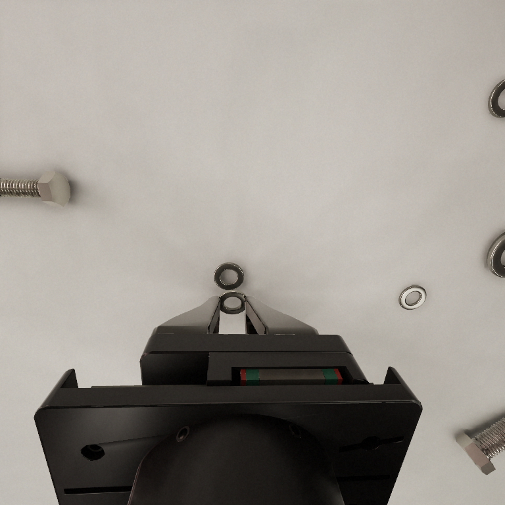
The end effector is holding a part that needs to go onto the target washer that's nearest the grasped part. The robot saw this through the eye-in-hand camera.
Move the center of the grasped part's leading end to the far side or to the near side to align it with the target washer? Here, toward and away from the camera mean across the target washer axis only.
Near side

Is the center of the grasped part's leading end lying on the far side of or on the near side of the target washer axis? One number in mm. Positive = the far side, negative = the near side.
11.0

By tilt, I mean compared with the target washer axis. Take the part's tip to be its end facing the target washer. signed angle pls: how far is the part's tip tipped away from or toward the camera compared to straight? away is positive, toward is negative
-11.8°

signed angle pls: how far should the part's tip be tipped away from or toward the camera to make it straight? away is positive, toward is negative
+11.8°

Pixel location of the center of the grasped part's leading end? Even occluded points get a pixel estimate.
(232, 301)

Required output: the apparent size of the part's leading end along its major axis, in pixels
31 px

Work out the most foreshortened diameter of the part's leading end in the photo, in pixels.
23 px

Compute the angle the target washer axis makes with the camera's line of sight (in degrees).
27.4°

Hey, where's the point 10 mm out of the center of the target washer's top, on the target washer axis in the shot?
(229, 284)

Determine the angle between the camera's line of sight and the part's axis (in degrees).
44.0°

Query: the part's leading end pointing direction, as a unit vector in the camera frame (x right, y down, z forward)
[-0.06, -0.56, 0.82]

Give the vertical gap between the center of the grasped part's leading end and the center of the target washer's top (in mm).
11.5 mm

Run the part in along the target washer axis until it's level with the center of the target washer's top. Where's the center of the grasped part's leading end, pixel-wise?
(232, 292)
